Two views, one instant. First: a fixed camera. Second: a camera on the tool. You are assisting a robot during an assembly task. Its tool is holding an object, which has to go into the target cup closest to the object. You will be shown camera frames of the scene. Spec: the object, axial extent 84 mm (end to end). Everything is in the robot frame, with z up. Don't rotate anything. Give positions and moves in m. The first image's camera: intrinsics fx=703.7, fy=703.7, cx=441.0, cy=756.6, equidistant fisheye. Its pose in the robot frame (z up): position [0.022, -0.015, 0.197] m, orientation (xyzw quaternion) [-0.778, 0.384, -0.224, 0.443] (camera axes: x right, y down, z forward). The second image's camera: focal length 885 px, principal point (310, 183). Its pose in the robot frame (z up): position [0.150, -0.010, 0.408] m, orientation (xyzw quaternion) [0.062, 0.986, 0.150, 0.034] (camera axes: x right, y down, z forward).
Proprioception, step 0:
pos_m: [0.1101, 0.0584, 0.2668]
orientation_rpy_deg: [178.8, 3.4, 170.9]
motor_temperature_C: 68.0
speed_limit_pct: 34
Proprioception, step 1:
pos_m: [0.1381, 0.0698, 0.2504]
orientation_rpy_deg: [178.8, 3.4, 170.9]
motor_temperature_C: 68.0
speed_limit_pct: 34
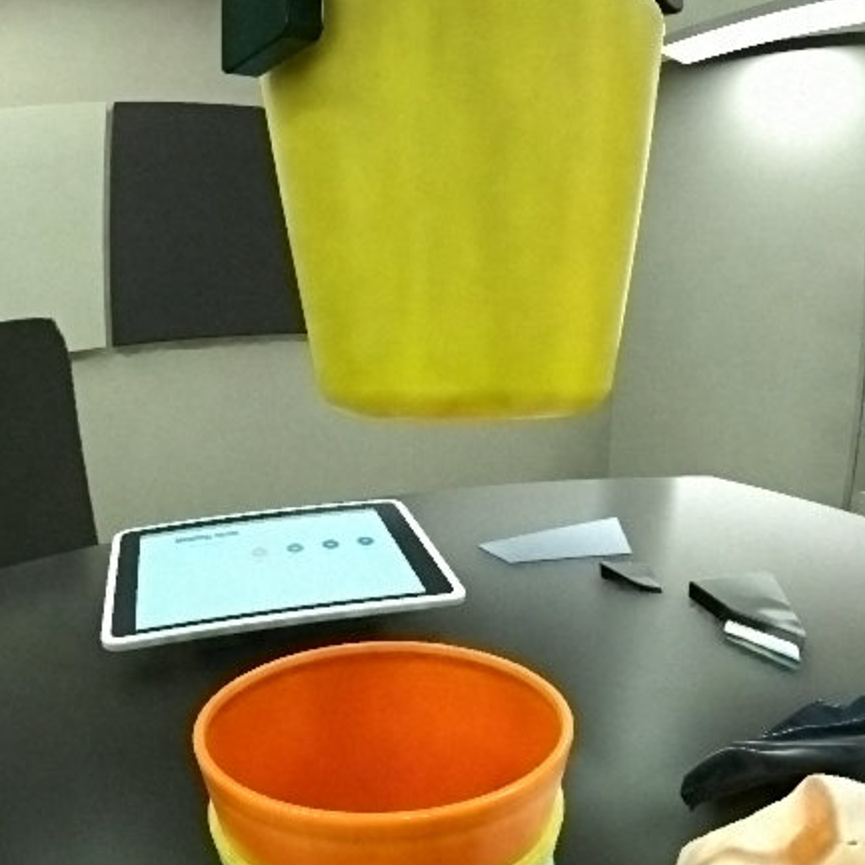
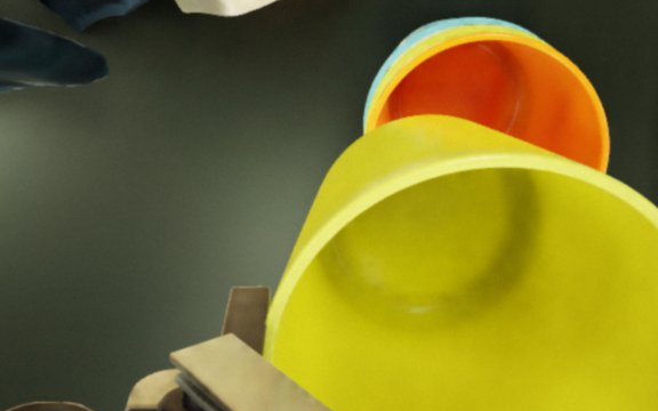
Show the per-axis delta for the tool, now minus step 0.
[0.0280, 0.0114, -0.0164]
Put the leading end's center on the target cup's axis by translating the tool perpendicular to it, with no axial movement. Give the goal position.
[0.1142, 0.0720, 0.2504]
